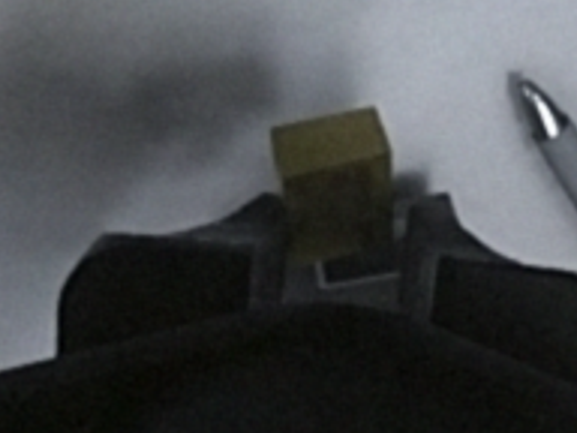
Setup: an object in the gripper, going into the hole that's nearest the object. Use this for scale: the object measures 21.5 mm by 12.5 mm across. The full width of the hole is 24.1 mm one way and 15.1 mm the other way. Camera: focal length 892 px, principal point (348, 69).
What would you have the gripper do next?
Tilt the object's back end 9 deg away from the camera, pivoting on its leading end. Turn it 4 deg clockwise, as seen from its back end. Shift the object 7 mm right and 10 mm away from the camera. Then push it straight in.

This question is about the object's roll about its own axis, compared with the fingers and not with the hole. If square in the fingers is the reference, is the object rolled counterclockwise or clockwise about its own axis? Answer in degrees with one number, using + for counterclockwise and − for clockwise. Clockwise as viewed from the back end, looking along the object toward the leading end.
18

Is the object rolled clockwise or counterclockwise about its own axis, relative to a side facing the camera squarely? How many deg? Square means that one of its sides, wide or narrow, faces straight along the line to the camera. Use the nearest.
Counterclockwise, 11 deg
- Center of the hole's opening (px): (371, 251)
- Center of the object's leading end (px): (337, 233)
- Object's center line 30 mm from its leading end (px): (331, 146)
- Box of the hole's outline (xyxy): [315, 219, 429, 284]
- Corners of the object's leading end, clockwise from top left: (282, 221), (377, 198), (394, 245), (295, 270)
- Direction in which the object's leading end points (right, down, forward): [0.03, 0.68, 0.73]
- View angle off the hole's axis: 41 deg
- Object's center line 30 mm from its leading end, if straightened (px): (330, 127)
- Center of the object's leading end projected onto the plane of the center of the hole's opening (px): (341, 287)
